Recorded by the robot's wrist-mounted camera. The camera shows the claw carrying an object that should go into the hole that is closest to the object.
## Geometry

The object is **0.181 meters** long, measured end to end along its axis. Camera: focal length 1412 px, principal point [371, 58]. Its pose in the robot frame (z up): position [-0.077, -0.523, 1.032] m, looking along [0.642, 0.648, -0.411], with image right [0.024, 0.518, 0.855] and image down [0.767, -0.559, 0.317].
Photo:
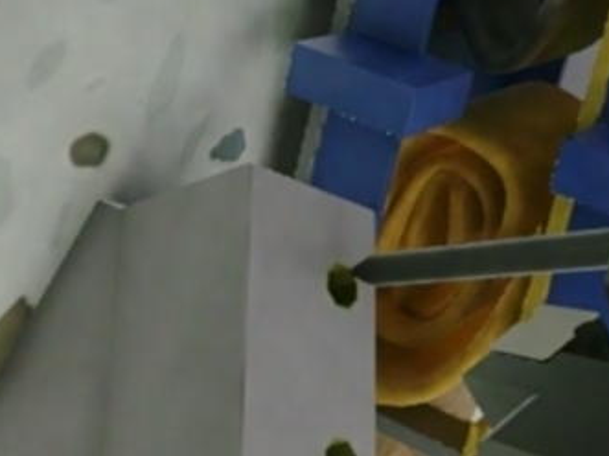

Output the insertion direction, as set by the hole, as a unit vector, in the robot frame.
[0.59, -0.17, -0.79]
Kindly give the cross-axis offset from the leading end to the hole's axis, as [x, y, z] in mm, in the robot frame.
[1.2, -1.3, 1.2]
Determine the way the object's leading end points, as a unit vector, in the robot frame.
[0.63, 0.12, -0.77]
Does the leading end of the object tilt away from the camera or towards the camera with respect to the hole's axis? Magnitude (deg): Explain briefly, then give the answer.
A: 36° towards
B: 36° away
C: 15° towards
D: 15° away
If it were straight, the object would be seen about 50° from end-on
It's seen about 35° from end-on
Its tail end leans 50 - 35 = 15° towards the camera, so its leading end points away from the camera
Final answer: D
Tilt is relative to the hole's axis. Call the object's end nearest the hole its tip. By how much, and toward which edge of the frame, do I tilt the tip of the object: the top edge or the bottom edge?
6° toward the bottom edge
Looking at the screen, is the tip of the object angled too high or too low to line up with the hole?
Too high
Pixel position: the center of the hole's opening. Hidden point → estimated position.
[342, 285]
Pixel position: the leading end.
[354, 271]
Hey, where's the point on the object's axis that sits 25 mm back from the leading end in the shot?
[429, 265]
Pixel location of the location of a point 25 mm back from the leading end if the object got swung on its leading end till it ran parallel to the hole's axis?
[450, 245]
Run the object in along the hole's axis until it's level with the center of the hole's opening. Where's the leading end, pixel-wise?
[340, 275]
